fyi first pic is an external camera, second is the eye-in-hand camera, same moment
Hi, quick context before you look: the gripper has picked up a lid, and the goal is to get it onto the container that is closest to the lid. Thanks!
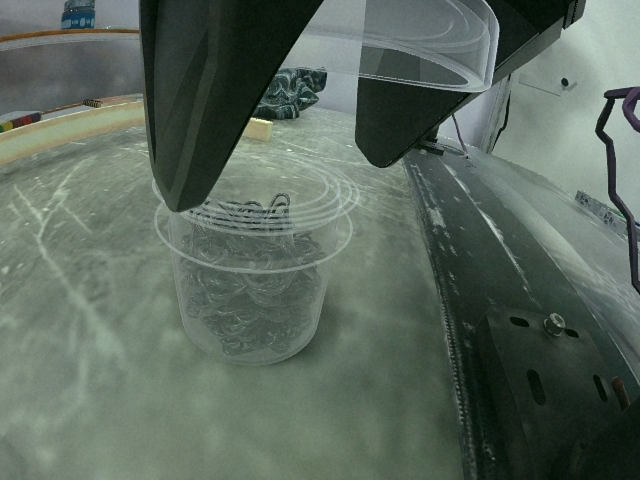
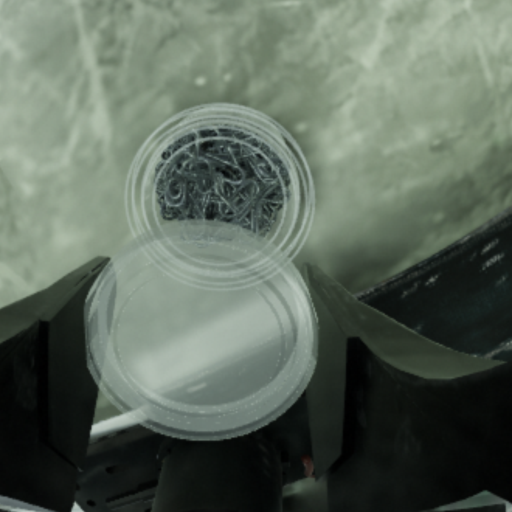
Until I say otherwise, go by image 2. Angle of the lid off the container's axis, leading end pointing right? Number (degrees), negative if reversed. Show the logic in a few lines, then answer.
Leading end at (201, 326)
10 mm back along its center line: (198, 345)
If it were straight, that would be at (197, 347)
The difference has a component of 0.3 px right
At about 4.1 px/mm, that's 0.3 / 4.1 = 0.1 mm
Its tail end leans asin(0.1 / 10) = 1° that way, so its leading end points left
Final answer: -1
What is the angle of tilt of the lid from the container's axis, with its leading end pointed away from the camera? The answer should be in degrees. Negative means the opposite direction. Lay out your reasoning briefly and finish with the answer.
If it were straight, the lid would be seen about 31° from end-on
It's seen about 27° from end-on
Its tail end leans 31 - 27 = 4° towards the camera, so its leading end points away from the camera
Final answer: 4
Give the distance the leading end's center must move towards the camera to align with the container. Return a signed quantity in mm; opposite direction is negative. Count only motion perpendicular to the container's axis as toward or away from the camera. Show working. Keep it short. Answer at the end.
Image 2: leading end at (201, 326), container at (218, 204)
Image 1: leading end at (338, 62), container at (257, 174)
Let g be the gap along the axis, d the offset away from image 2's camera, and s the offset to the right in image 2
s ≈ 1.2 mm
In image 2 it looks 32.4 mm out along the axis: 0.29 g + 0.96 d - 0.01 s = 32.4
In image 1 it looks 24.3 mm out along the axis: 0.94 g - 0.29 d + 0.17 s = 24.3
Solving: g = 33.0 mm, d = 23.8 mm
Final answer: 23.8
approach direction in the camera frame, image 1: [-0.17, 0.85, 0.51]
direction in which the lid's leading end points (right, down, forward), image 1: [-0.13, 0.88, 0.46]
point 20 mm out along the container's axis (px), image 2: (214, 225)
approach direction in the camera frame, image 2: [0.06, -0.28, 0.96]
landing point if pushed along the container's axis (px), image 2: (210, 275)
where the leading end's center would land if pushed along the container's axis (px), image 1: (312, 208)
